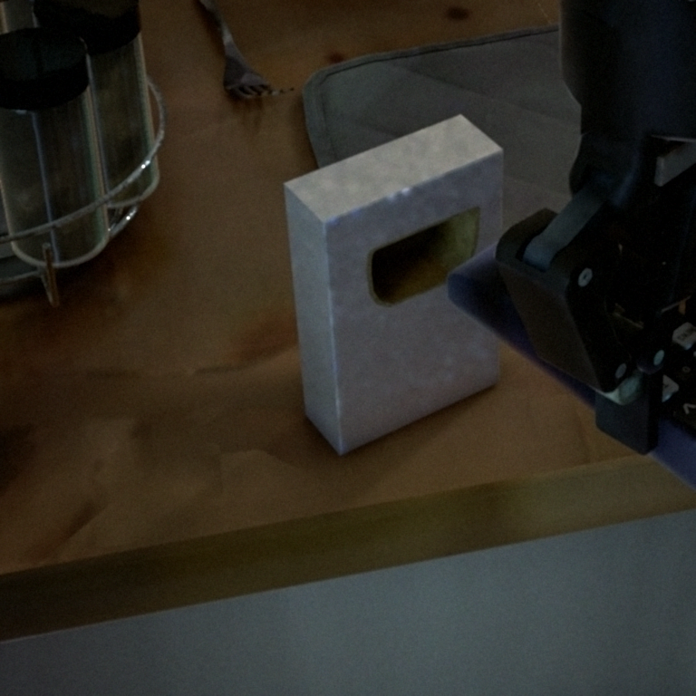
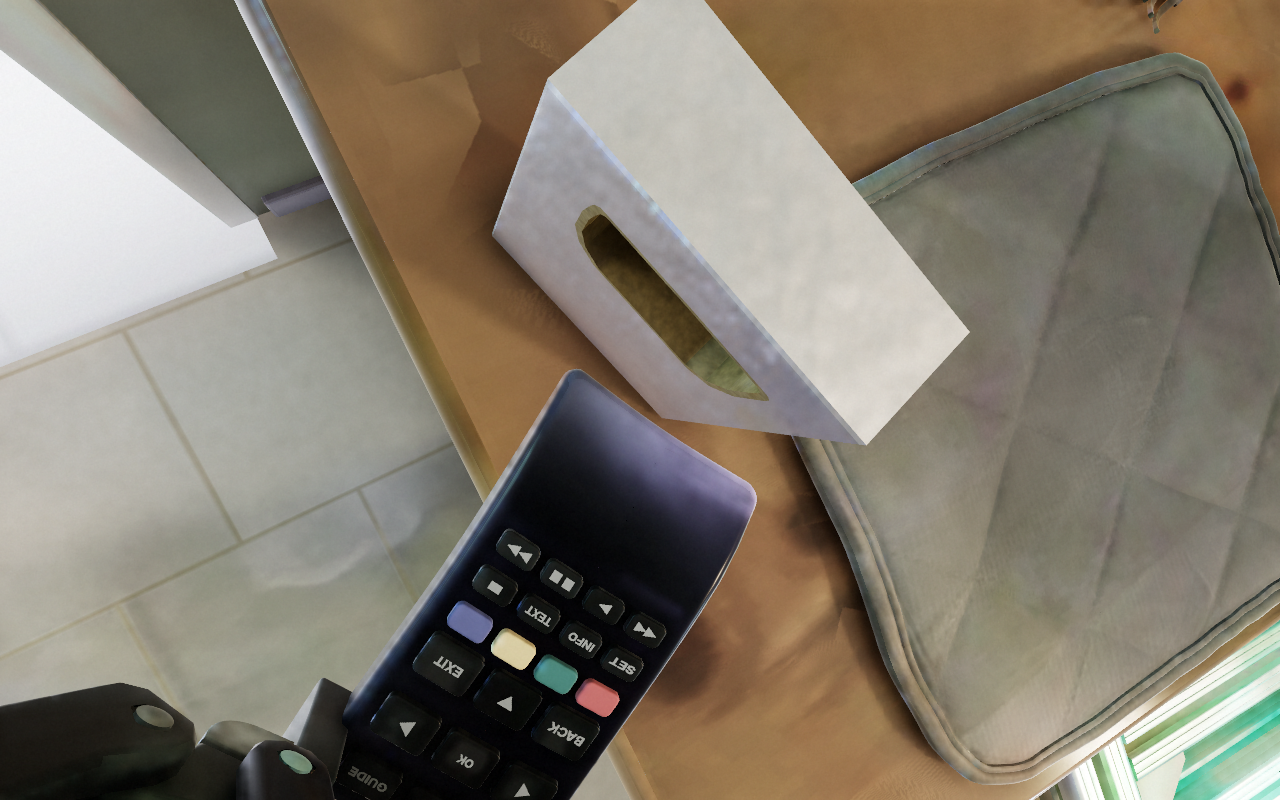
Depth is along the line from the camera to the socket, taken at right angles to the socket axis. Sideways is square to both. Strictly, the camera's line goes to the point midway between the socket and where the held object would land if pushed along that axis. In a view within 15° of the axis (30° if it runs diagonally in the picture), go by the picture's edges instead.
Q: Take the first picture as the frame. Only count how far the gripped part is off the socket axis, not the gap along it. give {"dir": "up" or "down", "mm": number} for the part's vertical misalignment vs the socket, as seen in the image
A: {"dir": "up", "mm": 15.7}

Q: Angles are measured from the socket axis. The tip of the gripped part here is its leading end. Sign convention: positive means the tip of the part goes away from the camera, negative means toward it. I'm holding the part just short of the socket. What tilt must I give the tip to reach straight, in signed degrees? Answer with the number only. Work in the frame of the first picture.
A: 13

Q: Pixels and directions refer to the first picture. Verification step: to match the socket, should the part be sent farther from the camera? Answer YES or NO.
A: NO

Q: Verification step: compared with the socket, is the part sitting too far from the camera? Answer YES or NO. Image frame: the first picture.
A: YES

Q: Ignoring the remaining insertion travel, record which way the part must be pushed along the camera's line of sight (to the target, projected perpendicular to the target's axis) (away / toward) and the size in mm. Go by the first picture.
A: Toward, 4.8 mm
